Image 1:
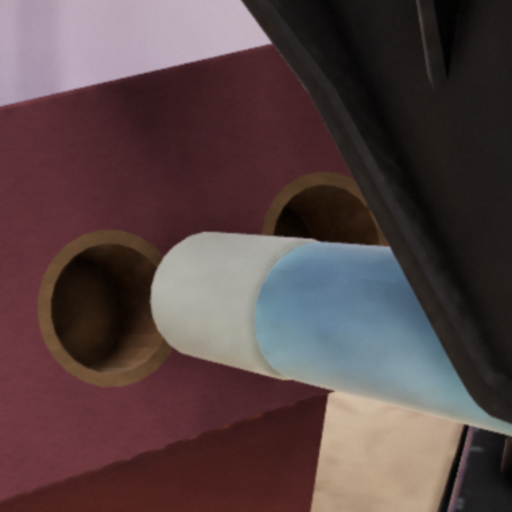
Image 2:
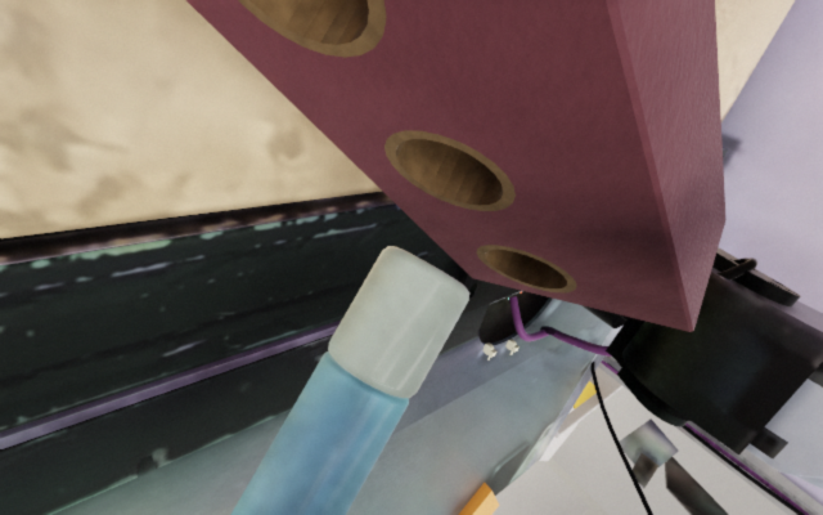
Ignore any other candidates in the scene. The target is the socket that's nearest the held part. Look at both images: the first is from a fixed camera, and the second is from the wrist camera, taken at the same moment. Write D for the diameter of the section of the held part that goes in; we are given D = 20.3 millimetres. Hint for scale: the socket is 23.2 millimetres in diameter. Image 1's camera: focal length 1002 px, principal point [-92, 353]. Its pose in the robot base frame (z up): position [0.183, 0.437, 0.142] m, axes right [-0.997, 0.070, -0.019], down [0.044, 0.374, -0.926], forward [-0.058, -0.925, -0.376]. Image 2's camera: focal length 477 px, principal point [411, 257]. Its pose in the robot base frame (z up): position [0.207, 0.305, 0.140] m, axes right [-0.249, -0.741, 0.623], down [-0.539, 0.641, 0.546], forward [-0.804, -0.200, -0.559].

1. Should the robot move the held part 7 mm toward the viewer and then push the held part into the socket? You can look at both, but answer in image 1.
Not yet. Swing the held part's rear end 9.8° toward the top of the picture and 6.3° toward the viewer, pivoting on its leading end. Then make that move, and push it straight in.
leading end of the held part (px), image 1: [197, 293]
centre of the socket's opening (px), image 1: [111, 308]
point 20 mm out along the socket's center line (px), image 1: [165, 302]
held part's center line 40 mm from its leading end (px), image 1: [392, 325]
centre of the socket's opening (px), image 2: [448, 174]
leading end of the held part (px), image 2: [430, 267]
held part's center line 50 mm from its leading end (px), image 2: [305, 484]
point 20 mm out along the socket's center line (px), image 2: [407, 262]
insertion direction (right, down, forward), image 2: [0.41, -0.88, 0.24]
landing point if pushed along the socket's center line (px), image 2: [462, 193]
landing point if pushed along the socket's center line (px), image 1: [147, 299]
